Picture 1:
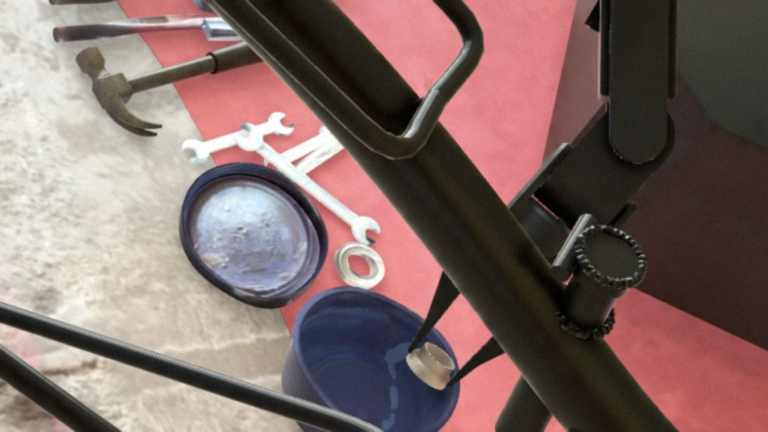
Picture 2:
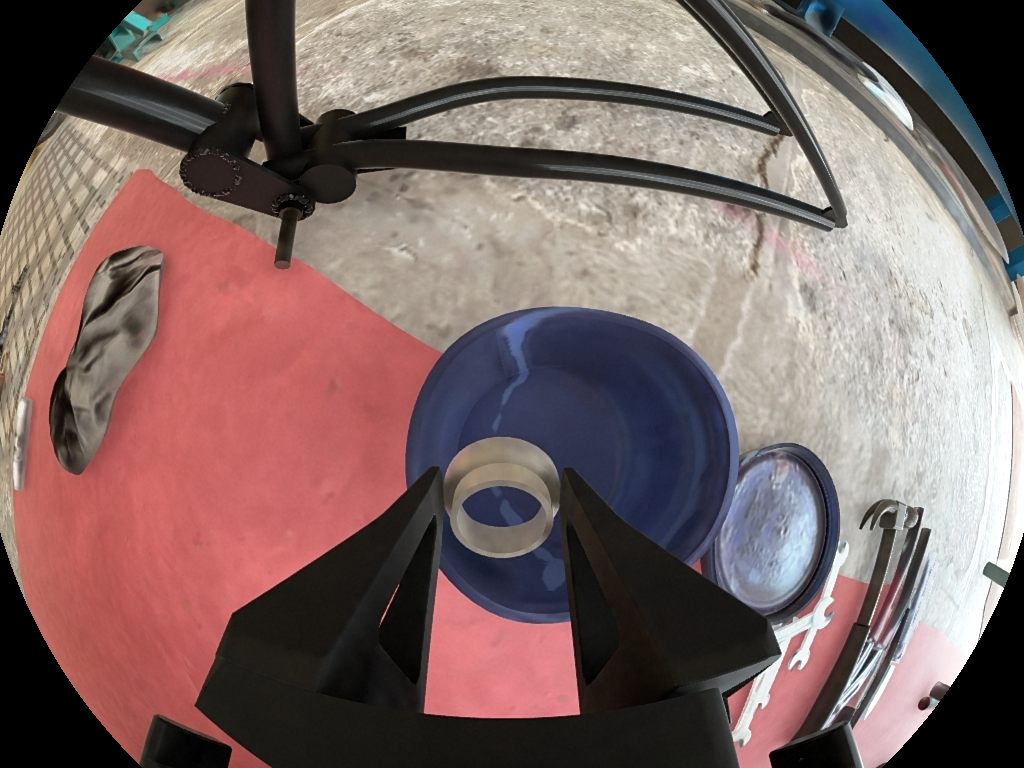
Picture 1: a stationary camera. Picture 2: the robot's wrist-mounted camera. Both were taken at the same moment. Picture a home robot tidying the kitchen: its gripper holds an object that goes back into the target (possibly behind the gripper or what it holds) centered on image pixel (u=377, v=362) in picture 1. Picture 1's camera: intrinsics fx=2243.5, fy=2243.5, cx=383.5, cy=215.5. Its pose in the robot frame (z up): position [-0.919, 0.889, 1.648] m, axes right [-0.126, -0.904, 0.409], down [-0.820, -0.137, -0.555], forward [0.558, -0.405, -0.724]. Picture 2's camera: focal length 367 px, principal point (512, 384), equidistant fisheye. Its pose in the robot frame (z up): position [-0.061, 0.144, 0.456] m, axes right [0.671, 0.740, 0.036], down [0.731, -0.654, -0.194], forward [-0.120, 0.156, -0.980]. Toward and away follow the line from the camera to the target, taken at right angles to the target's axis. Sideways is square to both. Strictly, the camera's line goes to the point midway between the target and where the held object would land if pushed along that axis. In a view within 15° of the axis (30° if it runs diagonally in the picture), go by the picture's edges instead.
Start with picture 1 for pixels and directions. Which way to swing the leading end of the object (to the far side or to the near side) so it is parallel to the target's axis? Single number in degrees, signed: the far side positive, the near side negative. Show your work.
Leading end at (425, 372)
10 mm back along its center line: (433, 363)
If it were straight, that would be at (430, 365)
The difference has a component of 4.8 px to the far side
At about 0.97 px/mm, that's 4.8 / 0.97 = 4.9 mm
Its tail end leans asin(4.9 / 10) = 29° that way, so its leading end points to the near side
Answer: 29

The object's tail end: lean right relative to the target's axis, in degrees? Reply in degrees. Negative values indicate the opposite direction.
2

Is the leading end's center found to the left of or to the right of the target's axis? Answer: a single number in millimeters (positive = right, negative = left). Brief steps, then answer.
Leading end at (425, 372), target at (377, 362)
Gap along the axis ≈ 20.5 mm
Pushed straight in, it lands at (414, 385)
Its miss has a component of 43.1 px right
Scale that way ≈ 1.28 px/mm
Offset = 43.1 / 1.28 = 33.7 mm
Answer: 33.7
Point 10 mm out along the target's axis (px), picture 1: (382, 356)
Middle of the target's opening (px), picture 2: (586, 463)
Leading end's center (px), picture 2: (501, 487)
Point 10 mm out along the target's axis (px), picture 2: (592, 463)
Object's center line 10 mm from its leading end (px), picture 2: (501, 505)
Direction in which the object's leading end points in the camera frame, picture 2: [-0.02, -0.32, 0.95]
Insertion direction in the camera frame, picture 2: [-0.04, 0.19, 0.98]
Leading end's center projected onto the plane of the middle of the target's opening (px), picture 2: (501, 483)
